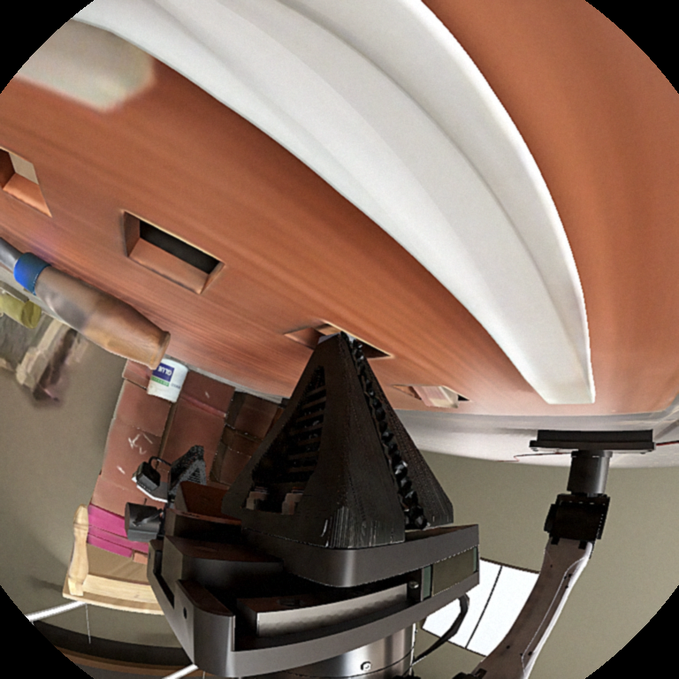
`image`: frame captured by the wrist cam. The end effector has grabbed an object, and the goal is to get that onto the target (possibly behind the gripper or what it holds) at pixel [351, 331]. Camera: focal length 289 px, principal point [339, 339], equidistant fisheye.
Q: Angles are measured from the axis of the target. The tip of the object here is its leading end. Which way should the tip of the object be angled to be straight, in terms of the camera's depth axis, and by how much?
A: Toward the camera, 3°
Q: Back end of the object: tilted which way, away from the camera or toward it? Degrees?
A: Toward the camera, 3°
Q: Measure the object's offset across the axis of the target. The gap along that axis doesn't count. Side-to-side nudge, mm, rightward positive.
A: 4.8 mm
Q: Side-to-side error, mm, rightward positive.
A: -4.8 mm
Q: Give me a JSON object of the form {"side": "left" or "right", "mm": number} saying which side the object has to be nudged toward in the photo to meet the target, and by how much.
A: {"side": "right", "mm": 4.8}
